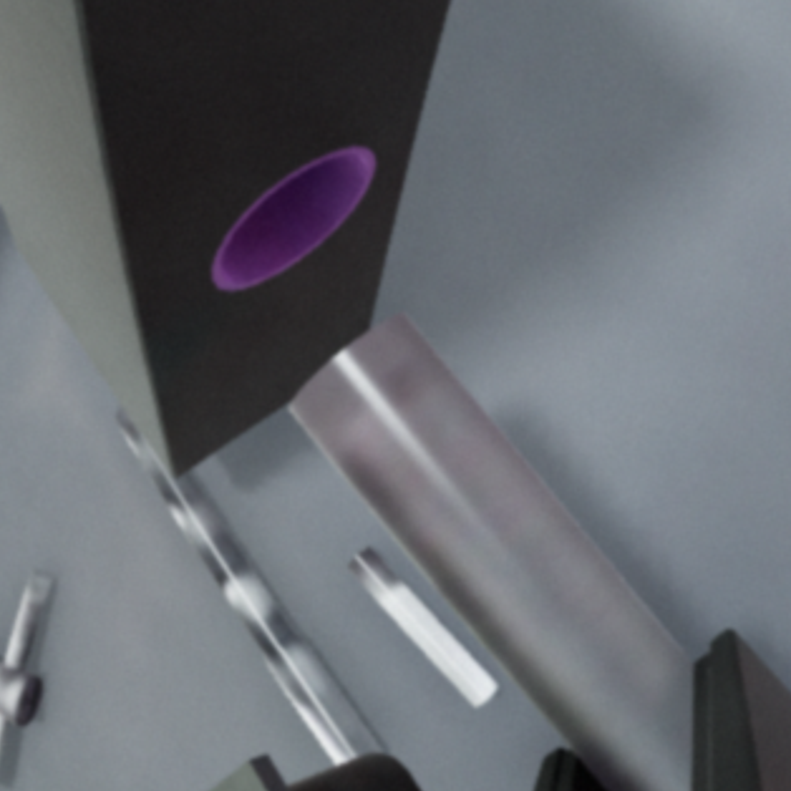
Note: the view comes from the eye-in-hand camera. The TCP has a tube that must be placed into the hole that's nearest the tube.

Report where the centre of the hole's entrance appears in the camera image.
(294, 220)

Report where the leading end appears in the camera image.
(340, 354)

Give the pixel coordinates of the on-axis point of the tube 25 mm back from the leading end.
(456, 497)

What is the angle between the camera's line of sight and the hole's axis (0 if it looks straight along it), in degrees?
67

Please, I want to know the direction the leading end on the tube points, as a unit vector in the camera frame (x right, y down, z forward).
[-0.63, -0.77, -0.02]

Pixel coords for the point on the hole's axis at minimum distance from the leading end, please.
(374, 321)

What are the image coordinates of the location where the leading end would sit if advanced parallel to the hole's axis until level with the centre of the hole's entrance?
(263, 253)

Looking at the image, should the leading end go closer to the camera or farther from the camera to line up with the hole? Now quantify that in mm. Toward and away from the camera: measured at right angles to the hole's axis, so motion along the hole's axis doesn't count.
2 mm closer

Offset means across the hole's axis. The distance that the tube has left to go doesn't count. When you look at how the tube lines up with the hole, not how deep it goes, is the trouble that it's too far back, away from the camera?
Yes

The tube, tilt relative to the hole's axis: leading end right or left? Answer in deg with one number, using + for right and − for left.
-1

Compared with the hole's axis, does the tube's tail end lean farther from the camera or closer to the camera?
Farther

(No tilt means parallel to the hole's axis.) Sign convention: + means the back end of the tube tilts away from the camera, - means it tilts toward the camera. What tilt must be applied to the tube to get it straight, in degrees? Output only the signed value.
-6
